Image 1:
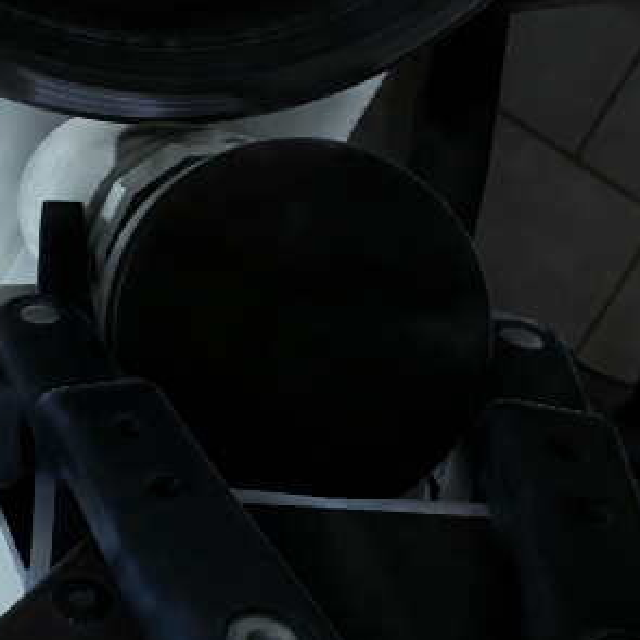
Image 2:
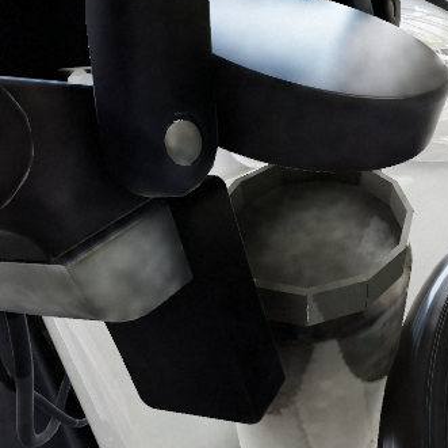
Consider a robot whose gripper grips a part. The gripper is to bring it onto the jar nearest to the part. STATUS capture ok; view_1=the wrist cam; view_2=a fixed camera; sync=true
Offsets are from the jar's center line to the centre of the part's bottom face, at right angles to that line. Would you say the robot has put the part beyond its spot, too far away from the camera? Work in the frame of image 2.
Yes
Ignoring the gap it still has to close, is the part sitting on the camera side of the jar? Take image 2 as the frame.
No
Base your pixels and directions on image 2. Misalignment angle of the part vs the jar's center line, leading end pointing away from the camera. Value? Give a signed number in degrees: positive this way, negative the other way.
0
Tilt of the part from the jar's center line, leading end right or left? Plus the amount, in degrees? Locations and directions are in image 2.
11 degrees left
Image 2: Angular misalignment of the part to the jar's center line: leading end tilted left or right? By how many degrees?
11 degrees left
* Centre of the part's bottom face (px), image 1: (274, 325)
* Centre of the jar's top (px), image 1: (224, 271)
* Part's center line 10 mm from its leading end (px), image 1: (298, 331)
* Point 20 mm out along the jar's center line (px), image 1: (272, 301)
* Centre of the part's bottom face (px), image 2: (307, 93)
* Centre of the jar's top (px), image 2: (316, 211)
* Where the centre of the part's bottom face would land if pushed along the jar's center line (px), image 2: (309, 205)
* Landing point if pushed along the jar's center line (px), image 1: (214, 284)
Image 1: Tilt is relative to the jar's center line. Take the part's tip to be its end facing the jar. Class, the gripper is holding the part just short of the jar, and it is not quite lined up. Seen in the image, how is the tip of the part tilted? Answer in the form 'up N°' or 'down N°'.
down 10°
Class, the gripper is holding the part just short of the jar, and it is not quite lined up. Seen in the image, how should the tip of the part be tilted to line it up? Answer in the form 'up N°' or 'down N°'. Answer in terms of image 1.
up 10°
